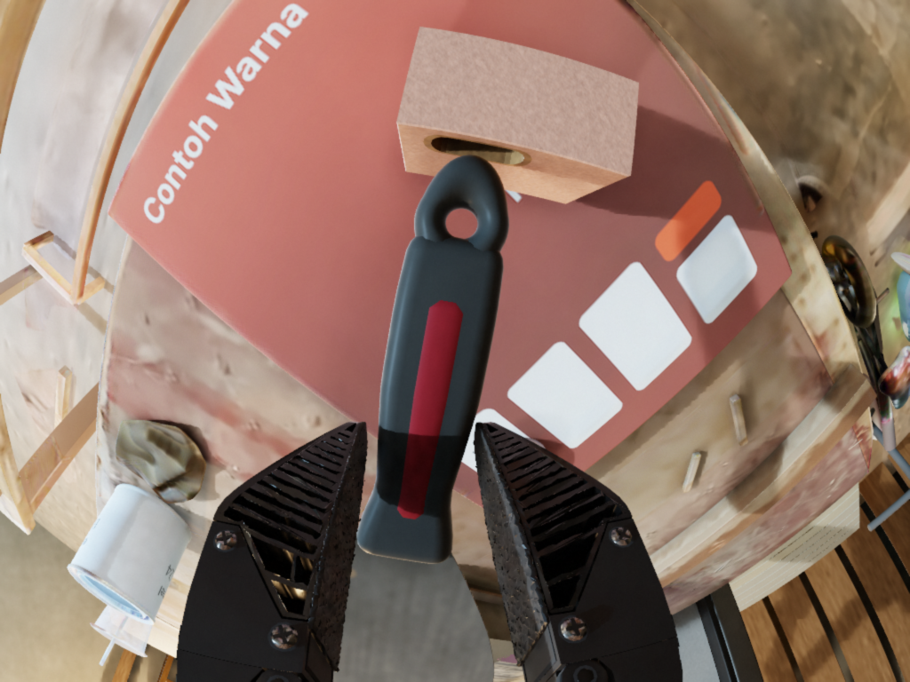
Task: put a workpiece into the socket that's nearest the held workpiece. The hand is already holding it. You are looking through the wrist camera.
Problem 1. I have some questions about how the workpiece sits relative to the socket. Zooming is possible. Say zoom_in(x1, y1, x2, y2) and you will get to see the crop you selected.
zoom_in(280, 70, 680, 470)
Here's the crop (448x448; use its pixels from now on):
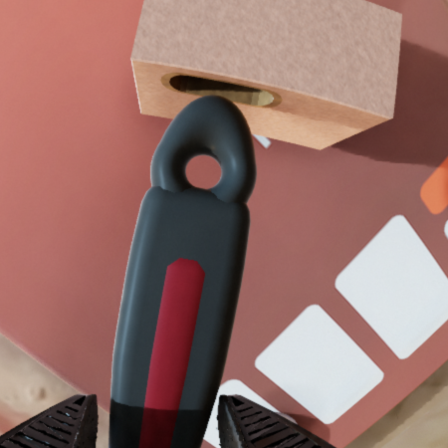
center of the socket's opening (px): (221, 90)
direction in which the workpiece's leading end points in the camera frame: [0.18, -0.98, -0.11]
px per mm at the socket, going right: 3.8
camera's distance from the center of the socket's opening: 12.6 cm
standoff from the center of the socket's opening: 2.3 mm
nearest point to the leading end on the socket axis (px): (219, 98)
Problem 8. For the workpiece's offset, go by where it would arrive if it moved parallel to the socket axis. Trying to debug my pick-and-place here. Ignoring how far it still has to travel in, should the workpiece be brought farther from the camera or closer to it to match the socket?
Farther
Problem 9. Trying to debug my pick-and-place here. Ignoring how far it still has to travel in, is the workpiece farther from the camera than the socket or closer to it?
Closer
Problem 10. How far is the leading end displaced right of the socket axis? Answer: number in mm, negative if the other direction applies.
-0.6
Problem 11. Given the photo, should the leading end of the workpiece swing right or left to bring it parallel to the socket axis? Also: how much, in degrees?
left, 0.4°
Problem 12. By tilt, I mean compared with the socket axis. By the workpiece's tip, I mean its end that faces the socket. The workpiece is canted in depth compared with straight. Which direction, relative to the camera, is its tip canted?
Away from the camera
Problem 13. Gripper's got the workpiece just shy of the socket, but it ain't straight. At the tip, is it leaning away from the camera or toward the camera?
Away
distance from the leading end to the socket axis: 1.9 mm
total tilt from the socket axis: 2.5°
